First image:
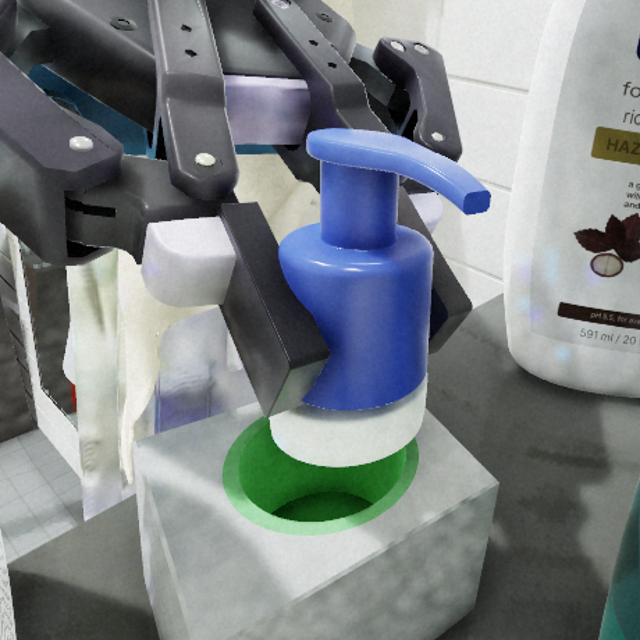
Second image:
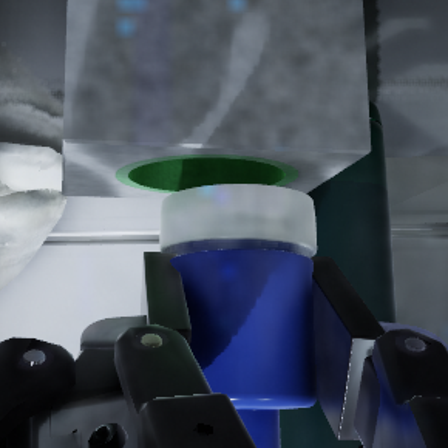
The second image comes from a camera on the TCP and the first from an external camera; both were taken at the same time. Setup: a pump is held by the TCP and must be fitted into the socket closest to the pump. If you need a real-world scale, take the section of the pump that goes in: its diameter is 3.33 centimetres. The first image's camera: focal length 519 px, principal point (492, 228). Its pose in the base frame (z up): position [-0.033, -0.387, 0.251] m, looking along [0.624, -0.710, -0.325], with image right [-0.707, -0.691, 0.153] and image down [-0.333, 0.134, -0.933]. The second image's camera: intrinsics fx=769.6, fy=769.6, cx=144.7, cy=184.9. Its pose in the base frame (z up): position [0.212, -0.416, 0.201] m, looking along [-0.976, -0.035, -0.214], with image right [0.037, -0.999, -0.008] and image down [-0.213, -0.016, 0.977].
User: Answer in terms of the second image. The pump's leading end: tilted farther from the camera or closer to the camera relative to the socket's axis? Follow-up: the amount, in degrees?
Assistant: 4° farther
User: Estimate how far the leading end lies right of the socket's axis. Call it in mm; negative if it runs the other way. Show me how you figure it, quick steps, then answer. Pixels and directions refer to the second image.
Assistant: Leading end at (236, 204), socket at (206, 176)
Gap along the axis ≈ 6.5 mm
Pushed straight in, it lands at (236, 175)
Its miss has a component of 29.9 px right
Scale that way ≈ 4.57 px/mm
Offset = 29.9 / 4.57 = 6.5 mm
Answer: 6.5
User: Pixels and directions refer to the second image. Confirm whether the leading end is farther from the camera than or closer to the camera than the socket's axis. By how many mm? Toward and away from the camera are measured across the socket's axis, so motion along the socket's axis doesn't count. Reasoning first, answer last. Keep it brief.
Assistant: The second image: leading end at (236, 204), socket at (206, 176)
The first image: leading end at (350, 414), socket at (326, 454)
Let g be the gap along the axis, d the offset away from the second image's camera, and s the offset to the right in the second image
s ≈ 6.5 mm
In the second image it looks 6.1 mm out along the axis: 0.97 g + 0.22 d = 6.1
In the first image it looks 7.9 mm out along the axis: 0.73 g - 0.53 d + 0.43 s = 7.9
Solving: g = 6.5 mm, d = -0.7 mm
Answer: 0.7 mm closer
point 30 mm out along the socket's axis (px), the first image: (333, 335)
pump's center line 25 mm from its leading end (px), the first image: (352, 314)
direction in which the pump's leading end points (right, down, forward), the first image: [-0.10, 0.95, 0.29]
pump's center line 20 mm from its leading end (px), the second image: (238, 296)
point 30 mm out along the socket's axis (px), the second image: (207, 314)
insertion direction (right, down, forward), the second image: [0.01, -0.98, 0.21]
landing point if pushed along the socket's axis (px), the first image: (348, 437)
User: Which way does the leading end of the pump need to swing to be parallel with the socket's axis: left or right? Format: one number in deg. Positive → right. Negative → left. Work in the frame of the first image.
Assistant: -2
